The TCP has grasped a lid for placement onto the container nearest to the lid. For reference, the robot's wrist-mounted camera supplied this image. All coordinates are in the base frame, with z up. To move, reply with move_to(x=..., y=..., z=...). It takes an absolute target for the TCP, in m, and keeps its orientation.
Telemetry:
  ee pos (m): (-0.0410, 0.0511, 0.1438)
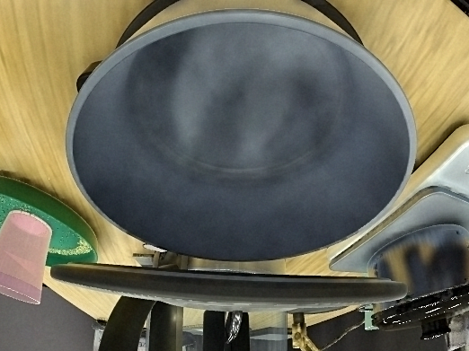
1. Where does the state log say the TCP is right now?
(-0.0410, 0.0511, 0.1438)
